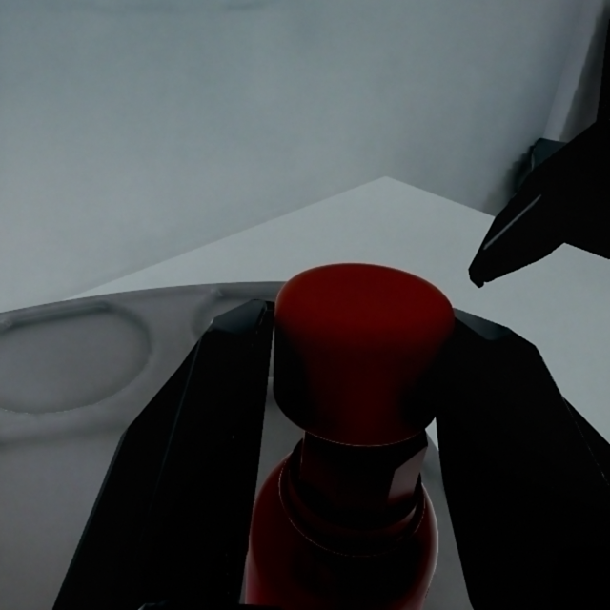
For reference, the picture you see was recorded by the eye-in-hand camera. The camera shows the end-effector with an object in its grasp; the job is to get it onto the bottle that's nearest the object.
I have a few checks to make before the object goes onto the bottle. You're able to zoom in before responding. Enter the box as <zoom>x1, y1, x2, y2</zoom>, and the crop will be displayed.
<zoom>240, 280, 500, 540</zoom>
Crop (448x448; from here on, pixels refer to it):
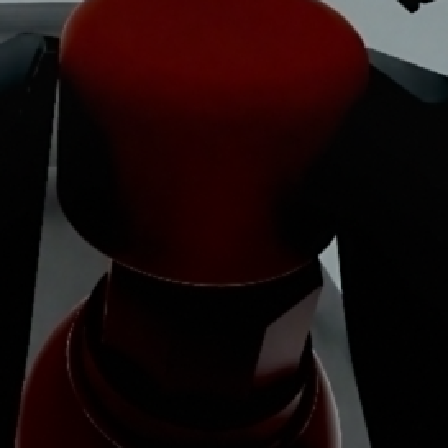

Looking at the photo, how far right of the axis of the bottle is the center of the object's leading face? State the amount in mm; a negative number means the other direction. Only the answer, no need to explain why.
-3.1

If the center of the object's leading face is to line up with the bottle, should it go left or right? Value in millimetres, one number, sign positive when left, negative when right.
-3.1

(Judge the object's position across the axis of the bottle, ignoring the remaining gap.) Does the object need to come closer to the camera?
No.

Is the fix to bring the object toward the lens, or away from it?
Away from the lens, 2.1 mm.

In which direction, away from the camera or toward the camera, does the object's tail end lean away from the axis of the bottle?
away

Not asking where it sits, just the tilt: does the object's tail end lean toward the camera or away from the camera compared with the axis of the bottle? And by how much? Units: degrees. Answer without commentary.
away, 6°

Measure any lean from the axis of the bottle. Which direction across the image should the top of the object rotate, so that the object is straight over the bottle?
Right

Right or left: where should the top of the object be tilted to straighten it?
right
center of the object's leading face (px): (197, 191)
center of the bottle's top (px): (216, 239)
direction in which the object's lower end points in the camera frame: [-0.05, 0.89, 0.46]
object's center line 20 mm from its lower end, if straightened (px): (225, 37)
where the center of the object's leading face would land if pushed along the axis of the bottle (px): (187, 246)
